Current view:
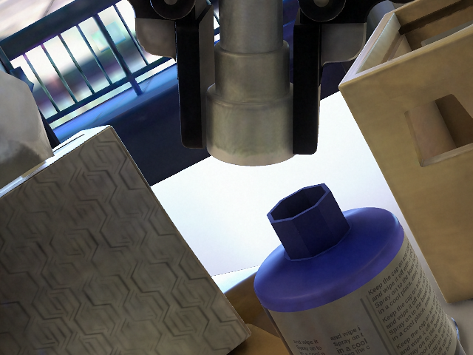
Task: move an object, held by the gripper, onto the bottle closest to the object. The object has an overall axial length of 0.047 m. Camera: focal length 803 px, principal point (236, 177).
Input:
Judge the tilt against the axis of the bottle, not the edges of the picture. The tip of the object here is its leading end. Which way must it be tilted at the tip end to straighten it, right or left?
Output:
right

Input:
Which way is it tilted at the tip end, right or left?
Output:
left

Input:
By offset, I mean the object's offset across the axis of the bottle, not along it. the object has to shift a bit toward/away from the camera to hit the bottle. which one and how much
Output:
away, 5.4 mm

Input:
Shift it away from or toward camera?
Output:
Away

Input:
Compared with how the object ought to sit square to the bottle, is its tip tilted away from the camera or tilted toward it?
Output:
Away from the camera

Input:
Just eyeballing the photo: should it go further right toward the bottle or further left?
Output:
It should go further right.

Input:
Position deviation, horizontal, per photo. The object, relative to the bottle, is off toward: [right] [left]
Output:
Left
